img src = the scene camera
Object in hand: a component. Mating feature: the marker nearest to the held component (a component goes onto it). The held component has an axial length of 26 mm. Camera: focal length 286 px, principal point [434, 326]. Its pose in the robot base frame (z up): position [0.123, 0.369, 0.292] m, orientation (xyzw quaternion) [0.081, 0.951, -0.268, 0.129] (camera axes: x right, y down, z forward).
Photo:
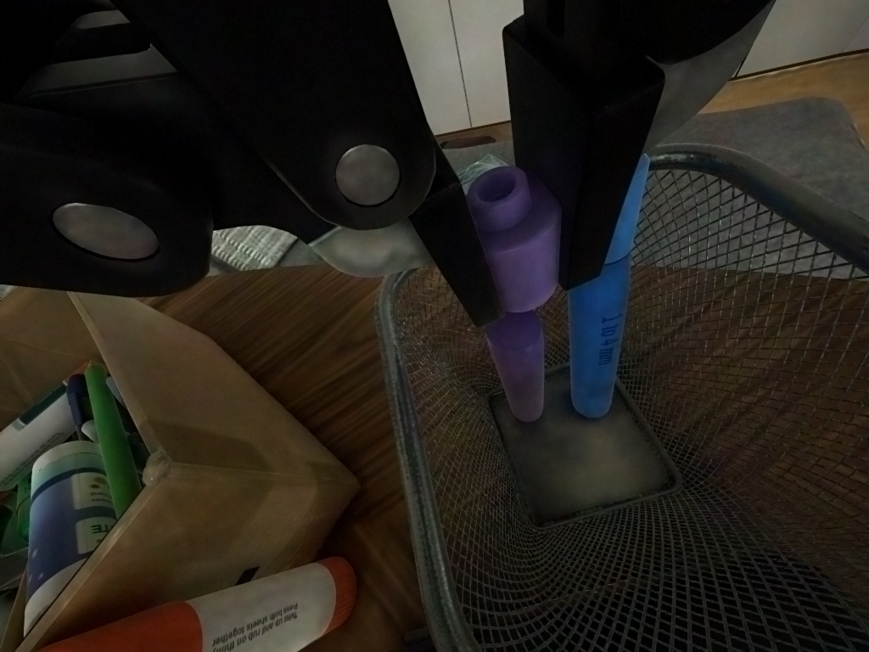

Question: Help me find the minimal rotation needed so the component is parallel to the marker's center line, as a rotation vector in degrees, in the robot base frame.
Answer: [2, -5, 0]
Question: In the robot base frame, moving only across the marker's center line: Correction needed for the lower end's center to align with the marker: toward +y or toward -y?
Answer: -y
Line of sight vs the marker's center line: 30 deg
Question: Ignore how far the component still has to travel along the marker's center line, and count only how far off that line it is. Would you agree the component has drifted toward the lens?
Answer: Yes
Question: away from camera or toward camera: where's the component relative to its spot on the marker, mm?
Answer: toward camera, 0.7 mm
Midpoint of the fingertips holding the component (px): [514, 268]
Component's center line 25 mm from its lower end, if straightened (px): [511, 180]
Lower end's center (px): [519, 282]
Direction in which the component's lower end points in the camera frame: [0.37, 0.43, 0.82]
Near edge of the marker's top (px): [515, 351]
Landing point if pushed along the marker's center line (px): [522, 327]
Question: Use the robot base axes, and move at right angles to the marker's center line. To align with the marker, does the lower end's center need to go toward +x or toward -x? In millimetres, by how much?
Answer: +x, 2.5 mm
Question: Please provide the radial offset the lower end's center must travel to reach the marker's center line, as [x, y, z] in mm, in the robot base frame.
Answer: [2.5, -1.0, 0.0]
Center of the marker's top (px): [512, 326]
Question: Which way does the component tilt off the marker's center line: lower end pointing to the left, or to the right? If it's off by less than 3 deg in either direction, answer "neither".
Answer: Right
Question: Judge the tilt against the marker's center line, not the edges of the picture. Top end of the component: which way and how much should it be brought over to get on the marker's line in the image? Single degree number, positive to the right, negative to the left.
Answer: 5°
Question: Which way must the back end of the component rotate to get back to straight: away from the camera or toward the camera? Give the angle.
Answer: Away from the camera, 3°
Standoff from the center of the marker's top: 20.4 mm
